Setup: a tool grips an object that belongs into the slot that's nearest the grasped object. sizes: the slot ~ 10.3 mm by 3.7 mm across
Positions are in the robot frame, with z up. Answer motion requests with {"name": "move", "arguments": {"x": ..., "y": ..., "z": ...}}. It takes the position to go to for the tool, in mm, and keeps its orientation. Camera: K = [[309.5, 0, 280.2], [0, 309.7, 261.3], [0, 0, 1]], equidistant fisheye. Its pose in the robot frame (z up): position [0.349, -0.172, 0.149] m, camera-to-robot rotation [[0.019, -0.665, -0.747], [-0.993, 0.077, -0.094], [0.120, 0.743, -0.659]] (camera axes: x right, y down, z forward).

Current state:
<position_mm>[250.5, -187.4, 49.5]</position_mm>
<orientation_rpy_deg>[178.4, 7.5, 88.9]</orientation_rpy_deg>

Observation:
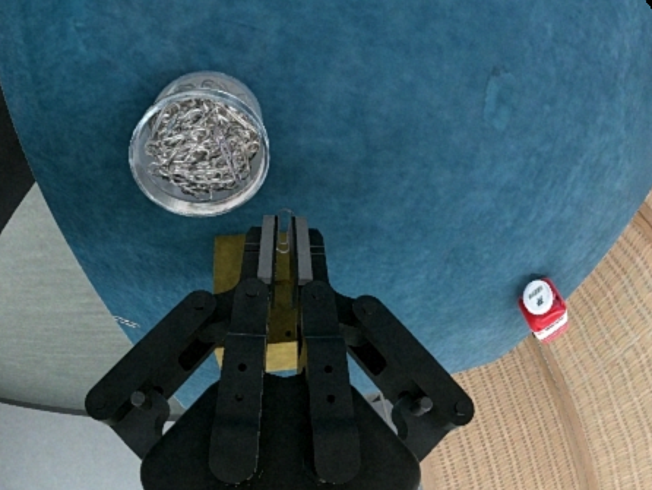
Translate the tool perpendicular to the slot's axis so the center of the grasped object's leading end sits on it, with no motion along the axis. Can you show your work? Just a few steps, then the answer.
Now at [250.5, -187.4, 49.5]
Move by [0.0, -0.1, 0.3]
x: 250.5 + 0.0 = 250.5
y: -187.4 - 0.1 = -187.5
z: 49.5 + 0.3 = 49.8
Answer: {"name": "move", "arguments": {"x": 250.5, "y": -187.5, "z": 49.8}}

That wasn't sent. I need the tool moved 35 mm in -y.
{"name": "move", "arguments": {"x": 250.5, "y": -222.4, "z": 49.5}}

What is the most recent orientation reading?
[178.4, 7.5, 88.9]
